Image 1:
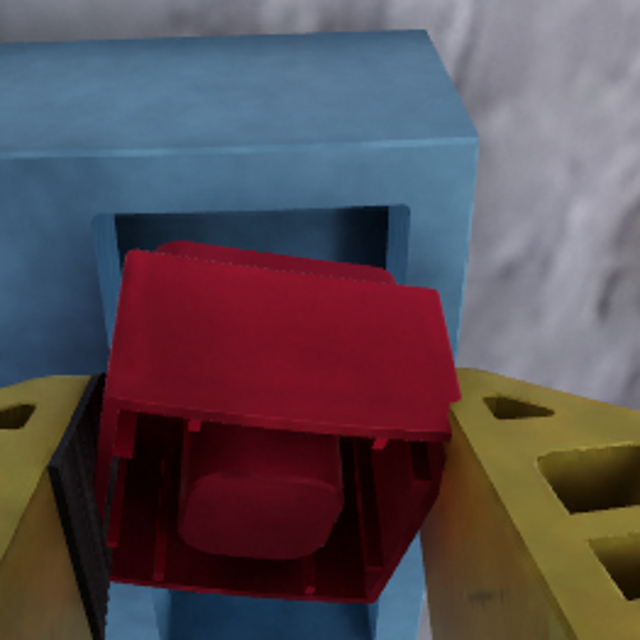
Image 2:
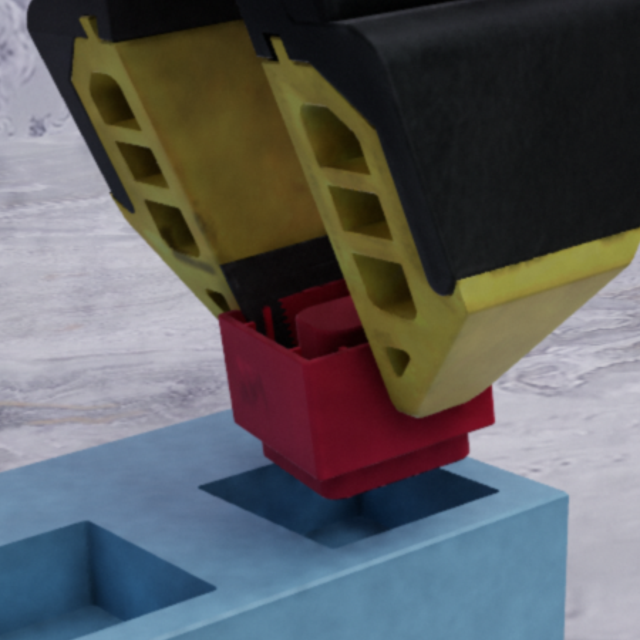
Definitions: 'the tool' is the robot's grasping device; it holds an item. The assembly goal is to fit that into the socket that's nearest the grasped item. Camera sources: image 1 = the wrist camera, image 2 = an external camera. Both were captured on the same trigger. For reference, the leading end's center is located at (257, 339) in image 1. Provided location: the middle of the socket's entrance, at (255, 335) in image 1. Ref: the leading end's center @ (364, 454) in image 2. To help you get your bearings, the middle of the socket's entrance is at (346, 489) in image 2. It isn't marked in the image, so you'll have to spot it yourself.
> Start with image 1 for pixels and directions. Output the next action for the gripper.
Tilt the item's rear end 7 degrees closer to the camera, pivoting on its leading end. Twist it 12 degrees counterclockwise, as seen from its rear end. Move the item 3.8 mm farther from the camera. Then guide it straight in.
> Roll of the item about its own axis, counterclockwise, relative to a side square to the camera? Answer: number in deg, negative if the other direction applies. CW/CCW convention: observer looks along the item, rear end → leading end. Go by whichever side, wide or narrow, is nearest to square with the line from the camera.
-11
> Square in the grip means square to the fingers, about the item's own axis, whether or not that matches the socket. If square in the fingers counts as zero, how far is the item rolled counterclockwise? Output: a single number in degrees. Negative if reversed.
-11
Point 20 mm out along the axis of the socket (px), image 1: (258, 457)
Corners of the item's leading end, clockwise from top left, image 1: (154, 233), (403, 267), (343, 422), (128, 397)
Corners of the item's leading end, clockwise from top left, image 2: (257, 452), (395, 408), (478, 455), (331, 505)
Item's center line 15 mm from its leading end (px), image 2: (354, 368)
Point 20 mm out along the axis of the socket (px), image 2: (344, 371)
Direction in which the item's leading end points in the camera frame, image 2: [0.14, 0.89, 0.42]
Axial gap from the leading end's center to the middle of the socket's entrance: 5.2 mm
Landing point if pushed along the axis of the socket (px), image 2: (365, 483)
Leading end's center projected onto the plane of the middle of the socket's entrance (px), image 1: (256, 311)
